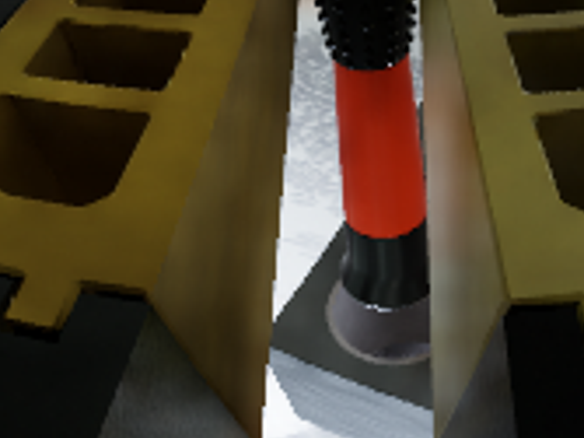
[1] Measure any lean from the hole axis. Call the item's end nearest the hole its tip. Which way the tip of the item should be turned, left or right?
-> It should be turned to the right.
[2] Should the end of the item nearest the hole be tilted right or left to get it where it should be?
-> right
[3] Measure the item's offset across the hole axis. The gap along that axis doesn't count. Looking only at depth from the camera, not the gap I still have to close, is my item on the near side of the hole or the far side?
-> It's on the near side.
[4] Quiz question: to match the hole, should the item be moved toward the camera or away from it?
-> Away from it
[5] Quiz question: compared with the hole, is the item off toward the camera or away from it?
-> Toward it
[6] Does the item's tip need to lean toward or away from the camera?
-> It needs to lean away from the camera.
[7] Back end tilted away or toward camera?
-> away
